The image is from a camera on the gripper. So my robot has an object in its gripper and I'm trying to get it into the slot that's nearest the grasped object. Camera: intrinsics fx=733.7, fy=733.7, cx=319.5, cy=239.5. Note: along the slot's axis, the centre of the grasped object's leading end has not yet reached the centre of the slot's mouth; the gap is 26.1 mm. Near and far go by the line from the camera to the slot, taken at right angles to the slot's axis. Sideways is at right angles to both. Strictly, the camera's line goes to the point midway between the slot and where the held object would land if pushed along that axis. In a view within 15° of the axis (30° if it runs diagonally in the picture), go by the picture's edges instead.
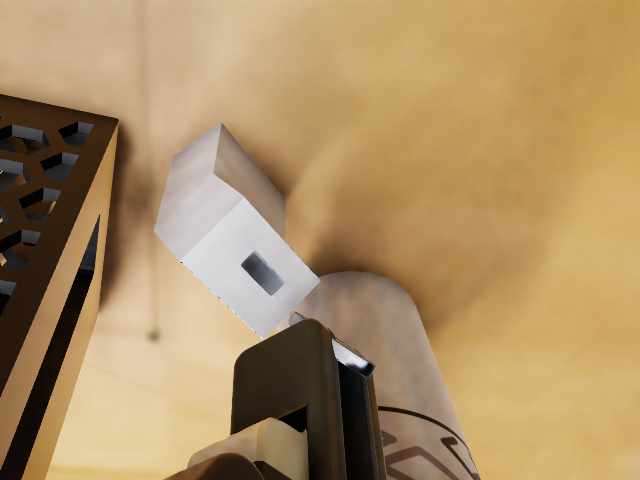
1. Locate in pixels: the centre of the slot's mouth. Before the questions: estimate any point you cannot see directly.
(263, 273)
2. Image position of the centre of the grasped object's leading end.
(299, 320)
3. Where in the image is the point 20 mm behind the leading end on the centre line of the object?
(352, 358)
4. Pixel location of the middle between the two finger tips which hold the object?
(302, 358)
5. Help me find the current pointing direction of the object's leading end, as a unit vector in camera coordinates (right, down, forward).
[-0.55, -0.29, 0.79]
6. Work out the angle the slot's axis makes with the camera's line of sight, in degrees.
32.6 degrees
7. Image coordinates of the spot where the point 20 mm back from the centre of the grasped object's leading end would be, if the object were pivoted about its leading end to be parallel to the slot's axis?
(343, 363)
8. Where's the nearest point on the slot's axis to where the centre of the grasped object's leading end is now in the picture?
(310, 317)
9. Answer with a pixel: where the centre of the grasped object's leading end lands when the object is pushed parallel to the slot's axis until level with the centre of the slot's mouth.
(252, 276)
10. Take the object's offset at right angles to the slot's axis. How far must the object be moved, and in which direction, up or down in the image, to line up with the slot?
2.3 mm up
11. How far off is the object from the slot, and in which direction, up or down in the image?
2.3 mm down
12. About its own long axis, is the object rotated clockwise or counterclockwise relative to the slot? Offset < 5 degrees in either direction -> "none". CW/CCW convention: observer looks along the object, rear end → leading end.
Counterclockwise
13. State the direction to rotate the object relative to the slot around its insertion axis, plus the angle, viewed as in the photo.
clockwise, 11.3°
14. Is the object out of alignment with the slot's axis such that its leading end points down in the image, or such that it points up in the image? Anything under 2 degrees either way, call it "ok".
Down
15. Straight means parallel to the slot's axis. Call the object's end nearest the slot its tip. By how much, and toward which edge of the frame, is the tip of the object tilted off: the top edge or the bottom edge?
5.1° toward the bottom edge
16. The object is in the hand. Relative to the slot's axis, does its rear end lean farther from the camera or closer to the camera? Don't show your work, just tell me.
Farther
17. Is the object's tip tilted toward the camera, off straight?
Yes.
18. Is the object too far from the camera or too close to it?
Too close to the camera, by 1.7 mm.
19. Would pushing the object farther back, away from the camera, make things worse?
No
